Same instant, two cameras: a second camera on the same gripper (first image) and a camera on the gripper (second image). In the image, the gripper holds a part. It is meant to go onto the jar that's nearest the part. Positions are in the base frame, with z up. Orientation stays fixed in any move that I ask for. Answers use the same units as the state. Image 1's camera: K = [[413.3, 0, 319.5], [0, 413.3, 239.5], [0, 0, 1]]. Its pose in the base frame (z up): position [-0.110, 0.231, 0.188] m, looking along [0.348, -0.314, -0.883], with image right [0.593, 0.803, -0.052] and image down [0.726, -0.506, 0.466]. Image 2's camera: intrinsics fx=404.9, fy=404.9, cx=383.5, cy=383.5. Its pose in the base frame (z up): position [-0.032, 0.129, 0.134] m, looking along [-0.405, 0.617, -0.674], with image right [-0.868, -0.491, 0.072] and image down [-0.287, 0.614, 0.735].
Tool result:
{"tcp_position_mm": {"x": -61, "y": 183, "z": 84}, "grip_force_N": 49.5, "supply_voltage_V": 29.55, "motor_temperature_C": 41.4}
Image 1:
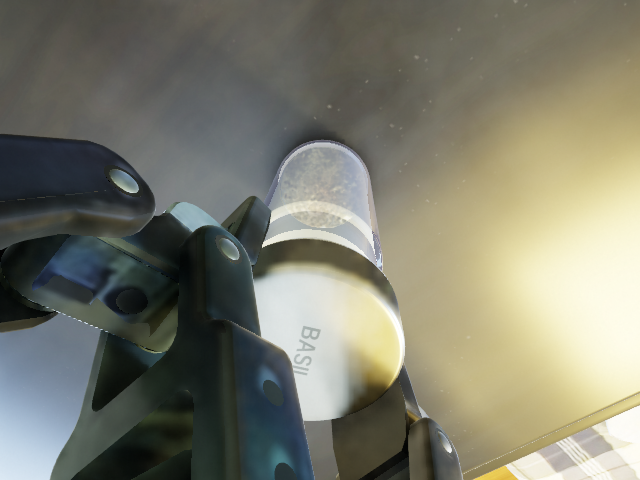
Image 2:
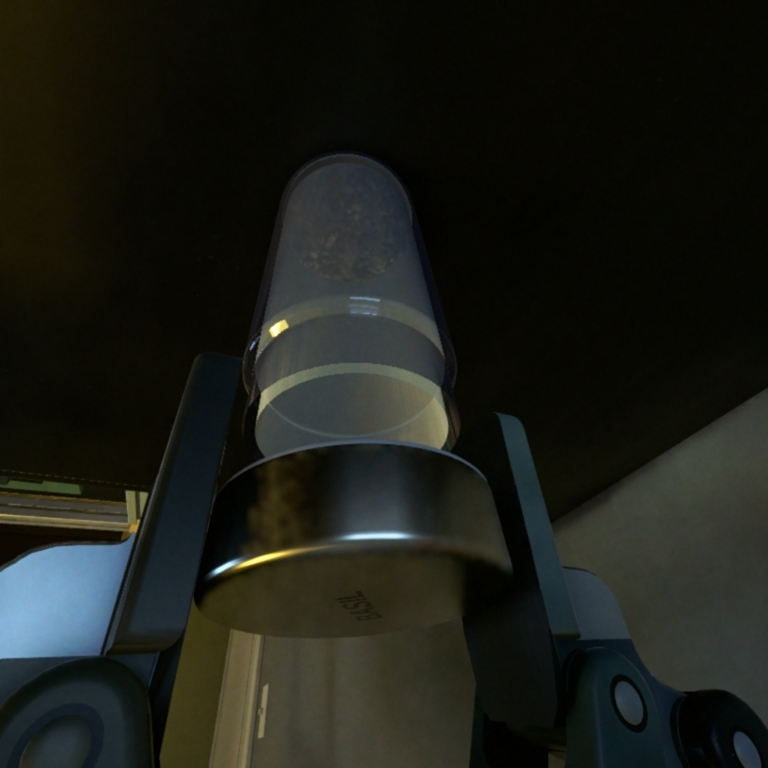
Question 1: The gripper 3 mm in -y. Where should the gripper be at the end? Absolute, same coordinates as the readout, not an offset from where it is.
{"x": -61, "y": 180, "z": 84}
